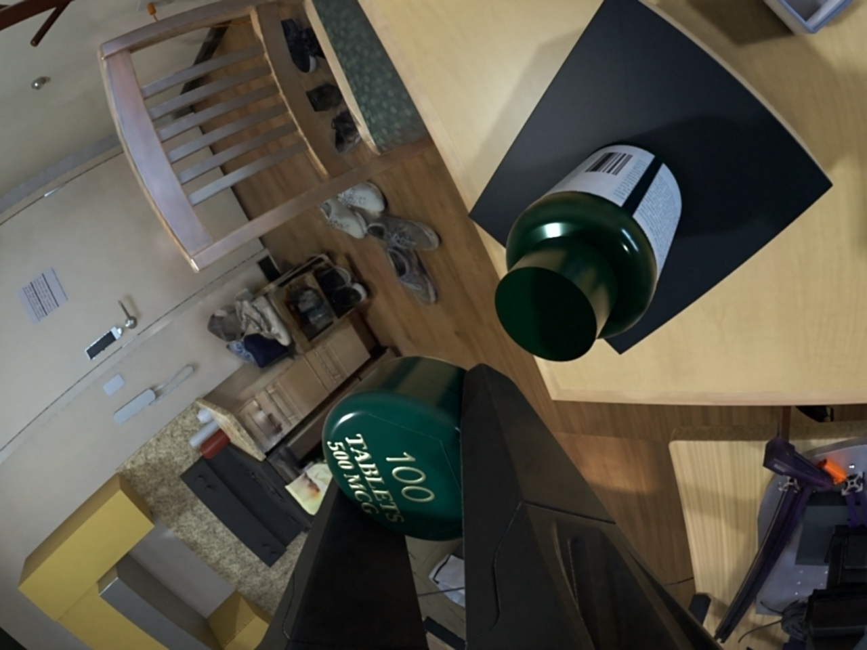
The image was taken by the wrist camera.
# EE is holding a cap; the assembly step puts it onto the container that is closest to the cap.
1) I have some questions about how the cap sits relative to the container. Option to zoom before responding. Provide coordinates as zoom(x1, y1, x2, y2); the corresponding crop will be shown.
zoom(290, 160, 670, 540)
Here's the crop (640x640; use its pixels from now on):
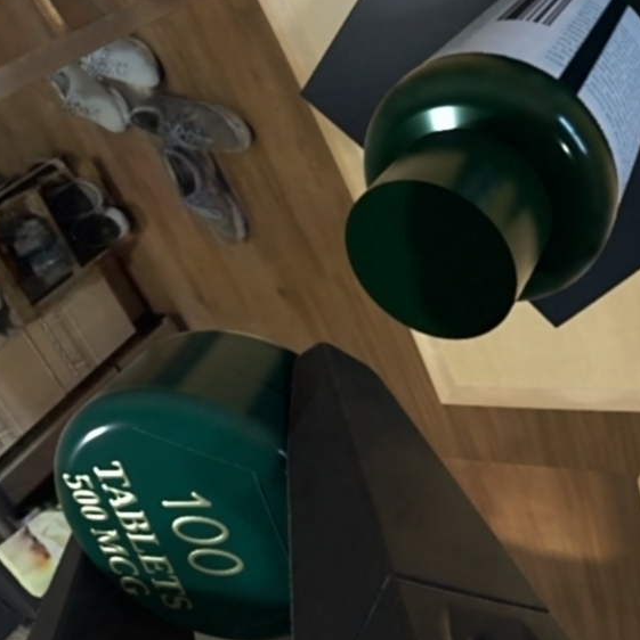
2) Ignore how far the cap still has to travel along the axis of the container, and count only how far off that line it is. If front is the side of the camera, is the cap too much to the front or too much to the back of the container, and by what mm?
Too much to the back, 9.3 mm.
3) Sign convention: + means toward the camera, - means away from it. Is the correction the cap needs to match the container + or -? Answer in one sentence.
The correction is +.
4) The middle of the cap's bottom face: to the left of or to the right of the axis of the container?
Left
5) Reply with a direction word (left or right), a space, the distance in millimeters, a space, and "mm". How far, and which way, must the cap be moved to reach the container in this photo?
right 3.6 mm
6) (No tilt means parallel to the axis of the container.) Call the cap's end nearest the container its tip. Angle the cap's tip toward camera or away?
toward
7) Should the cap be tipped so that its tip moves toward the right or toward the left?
Its tip should move toward the right.
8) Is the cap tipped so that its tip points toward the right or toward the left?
Its tip points toward the left.
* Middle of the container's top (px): (427,264)
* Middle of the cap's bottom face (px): (243,455)
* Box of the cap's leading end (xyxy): [118, 327, 384, 561]
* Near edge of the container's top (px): (474,203)
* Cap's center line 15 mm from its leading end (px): (196,524)
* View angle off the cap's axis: 43°
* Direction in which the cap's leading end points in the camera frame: [0.38, -0.38, 0.84]
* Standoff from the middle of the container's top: 4.23 cm
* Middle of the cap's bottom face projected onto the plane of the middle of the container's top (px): (386,282)
